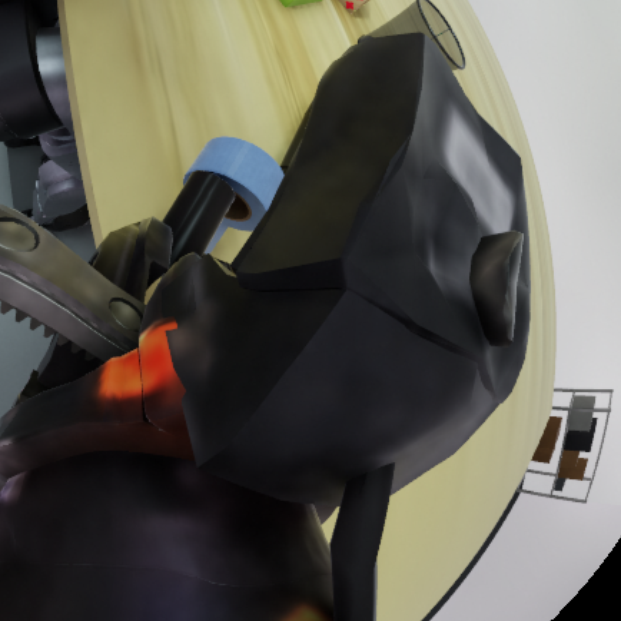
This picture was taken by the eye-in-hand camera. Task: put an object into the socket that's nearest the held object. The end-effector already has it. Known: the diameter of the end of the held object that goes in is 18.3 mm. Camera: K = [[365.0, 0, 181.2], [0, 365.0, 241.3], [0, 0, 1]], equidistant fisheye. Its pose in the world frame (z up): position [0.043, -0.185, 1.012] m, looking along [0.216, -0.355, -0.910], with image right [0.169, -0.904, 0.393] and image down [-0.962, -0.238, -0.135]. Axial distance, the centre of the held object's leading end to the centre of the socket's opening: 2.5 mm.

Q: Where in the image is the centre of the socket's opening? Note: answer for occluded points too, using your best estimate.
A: [224, 202]
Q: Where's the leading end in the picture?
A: [213, 184]
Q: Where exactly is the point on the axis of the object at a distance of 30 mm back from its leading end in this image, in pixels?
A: [172, 254]
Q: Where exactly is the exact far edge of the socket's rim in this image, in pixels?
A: [217, 212]
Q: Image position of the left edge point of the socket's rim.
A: [201, 189]
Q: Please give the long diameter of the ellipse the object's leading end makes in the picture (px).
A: 50 px
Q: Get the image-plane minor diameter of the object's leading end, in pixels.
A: 19 px
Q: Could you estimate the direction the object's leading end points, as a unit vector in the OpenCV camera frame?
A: [0.49, -0.84, 0.21]
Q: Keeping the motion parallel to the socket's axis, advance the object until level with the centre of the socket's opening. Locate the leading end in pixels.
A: [216, 179]
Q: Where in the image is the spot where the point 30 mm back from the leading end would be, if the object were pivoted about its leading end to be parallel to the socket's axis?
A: [172, 252]
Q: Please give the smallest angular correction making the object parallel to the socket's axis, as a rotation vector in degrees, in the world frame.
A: [2, 6, -3]
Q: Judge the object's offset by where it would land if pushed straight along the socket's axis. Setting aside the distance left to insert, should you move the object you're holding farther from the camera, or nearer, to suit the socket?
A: Farther
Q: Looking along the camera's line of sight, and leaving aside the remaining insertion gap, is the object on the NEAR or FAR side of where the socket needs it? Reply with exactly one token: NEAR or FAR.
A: NEAR
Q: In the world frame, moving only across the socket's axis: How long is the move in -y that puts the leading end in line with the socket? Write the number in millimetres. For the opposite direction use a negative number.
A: 9.6
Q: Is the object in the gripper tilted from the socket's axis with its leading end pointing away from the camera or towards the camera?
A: Towards
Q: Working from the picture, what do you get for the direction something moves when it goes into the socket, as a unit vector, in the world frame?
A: [0.93, -0.37, 0.00]
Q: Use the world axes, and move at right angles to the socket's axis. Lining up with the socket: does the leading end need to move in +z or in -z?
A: -z
